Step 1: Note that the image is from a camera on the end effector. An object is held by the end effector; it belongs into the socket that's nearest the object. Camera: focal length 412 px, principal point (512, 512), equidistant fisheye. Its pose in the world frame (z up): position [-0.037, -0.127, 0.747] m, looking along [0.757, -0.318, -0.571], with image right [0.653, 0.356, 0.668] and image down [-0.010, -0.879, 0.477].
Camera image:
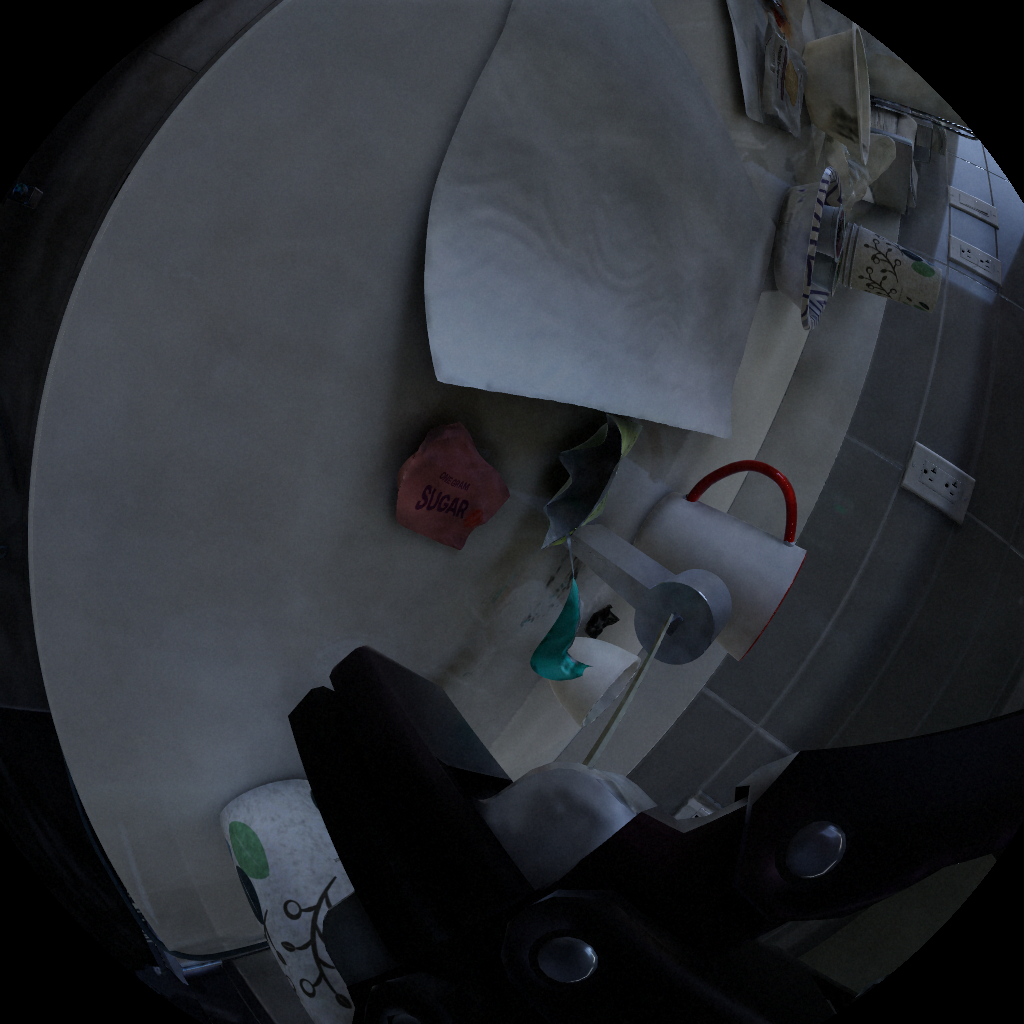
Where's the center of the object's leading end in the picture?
(669, 618)
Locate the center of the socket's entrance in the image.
(672, 624)
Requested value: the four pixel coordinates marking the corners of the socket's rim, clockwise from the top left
(674, 611), (683, 618), (670, 636), (661, 629)
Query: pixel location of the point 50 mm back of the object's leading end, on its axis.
(647, 662)
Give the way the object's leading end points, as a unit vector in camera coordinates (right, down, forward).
[0.48, -0.03, 0.87]
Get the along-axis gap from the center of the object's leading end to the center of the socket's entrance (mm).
1.6 mm
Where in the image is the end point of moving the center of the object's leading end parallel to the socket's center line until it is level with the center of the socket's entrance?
(670, 617)
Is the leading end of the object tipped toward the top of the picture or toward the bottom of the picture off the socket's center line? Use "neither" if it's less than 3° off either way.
neither
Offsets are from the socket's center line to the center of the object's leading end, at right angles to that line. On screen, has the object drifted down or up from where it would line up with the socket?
Up
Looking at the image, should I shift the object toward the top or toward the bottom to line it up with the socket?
Shift it toward the bottom of the image.
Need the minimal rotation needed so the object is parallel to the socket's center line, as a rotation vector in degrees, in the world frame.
[0, -11, 5]
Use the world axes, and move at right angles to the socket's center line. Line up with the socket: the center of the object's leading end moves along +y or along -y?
-y
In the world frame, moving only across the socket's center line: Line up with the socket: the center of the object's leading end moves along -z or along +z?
+z
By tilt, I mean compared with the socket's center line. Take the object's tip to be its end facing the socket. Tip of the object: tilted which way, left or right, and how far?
12° to the left
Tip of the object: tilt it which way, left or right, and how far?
12° to the right
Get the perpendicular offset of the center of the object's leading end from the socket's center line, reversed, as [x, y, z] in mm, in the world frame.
[0.0, -1.9, 2.4]
